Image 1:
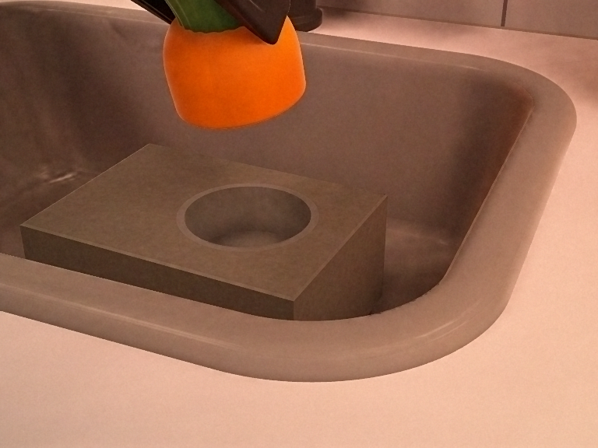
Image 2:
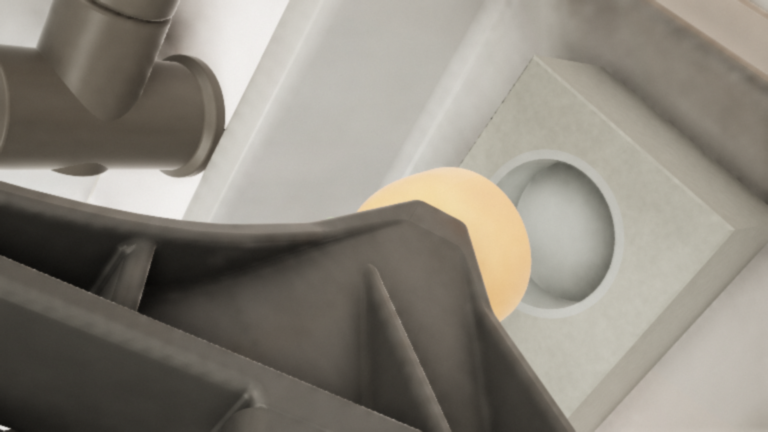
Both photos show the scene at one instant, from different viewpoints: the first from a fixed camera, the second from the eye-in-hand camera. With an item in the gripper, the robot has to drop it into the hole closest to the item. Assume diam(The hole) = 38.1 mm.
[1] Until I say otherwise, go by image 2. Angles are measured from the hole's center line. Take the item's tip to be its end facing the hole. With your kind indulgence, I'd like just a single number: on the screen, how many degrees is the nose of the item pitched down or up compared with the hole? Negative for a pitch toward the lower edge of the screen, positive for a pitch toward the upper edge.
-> +11°

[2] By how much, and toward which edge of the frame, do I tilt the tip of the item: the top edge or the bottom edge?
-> 11° toward the bottom edge

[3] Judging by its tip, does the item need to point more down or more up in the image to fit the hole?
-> down

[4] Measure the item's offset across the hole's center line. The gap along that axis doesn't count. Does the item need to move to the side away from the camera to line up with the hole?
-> No

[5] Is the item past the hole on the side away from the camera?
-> Yes

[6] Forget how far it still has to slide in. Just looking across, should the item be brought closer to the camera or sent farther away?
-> closer

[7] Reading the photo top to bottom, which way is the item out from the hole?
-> Toward the bottom

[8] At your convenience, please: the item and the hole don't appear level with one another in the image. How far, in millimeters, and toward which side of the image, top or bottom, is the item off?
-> Toward the bottom, 0.7 mm

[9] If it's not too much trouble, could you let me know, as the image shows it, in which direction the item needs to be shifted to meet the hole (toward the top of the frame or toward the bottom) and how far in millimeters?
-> Toward the top of the frame, 0.7 mm

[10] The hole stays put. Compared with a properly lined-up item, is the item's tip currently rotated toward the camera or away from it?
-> The tip is rotated 4° away from the camera.
